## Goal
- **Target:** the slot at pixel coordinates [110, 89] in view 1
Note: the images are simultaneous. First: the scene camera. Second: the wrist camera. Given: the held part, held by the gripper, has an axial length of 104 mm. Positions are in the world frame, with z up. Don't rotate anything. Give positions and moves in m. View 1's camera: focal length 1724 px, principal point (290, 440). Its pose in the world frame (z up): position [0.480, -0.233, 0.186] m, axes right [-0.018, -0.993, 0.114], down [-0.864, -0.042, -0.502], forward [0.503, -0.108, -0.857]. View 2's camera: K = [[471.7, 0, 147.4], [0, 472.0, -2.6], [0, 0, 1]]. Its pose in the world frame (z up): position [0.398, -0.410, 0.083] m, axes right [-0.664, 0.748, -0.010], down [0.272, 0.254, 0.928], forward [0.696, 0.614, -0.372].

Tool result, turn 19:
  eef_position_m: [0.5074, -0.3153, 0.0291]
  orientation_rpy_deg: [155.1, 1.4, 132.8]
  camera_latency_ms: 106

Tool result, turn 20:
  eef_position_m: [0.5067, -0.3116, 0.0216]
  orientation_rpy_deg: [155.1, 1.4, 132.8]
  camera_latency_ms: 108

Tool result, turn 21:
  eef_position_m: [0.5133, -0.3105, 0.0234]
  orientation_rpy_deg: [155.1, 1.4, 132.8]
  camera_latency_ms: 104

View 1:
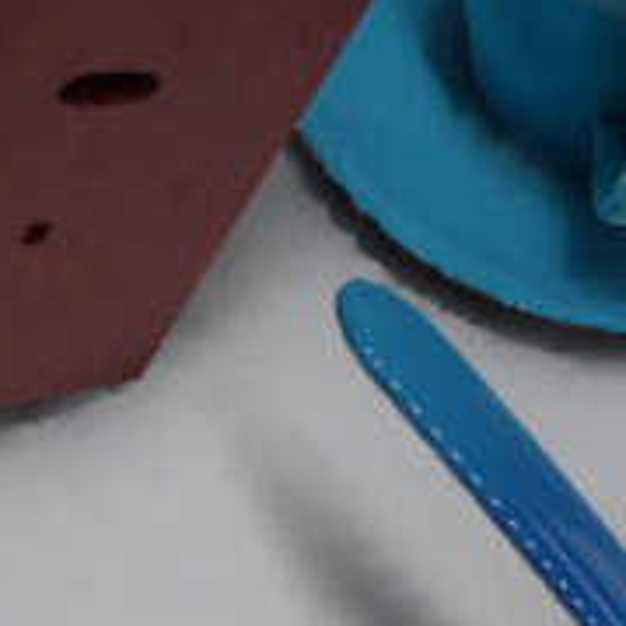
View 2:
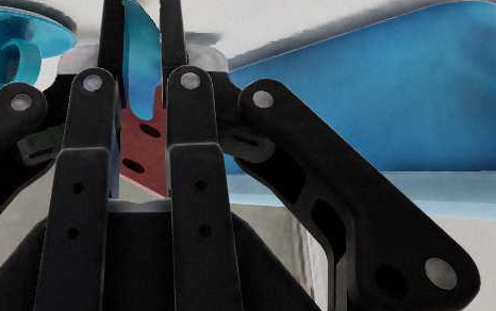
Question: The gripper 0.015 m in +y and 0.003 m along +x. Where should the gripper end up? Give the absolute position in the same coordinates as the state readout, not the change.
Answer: [0.5163, -0.2955, 0.0234]
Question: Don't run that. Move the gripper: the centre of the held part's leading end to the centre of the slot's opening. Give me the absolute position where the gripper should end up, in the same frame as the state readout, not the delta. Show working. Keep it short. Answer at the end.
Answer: Now at [0.5133, -0.3105, 0.0234]
Move by [0.0202, 0.0235, 0.0031]
x: 0.5133 + 0.0202 = 0.5335
y: -0.3105 + 0.0235 = -0.2870
z: 0.0234 + 0.0031 = 0.0265
Answer: [0.5335, -0.2870, 0.0265]
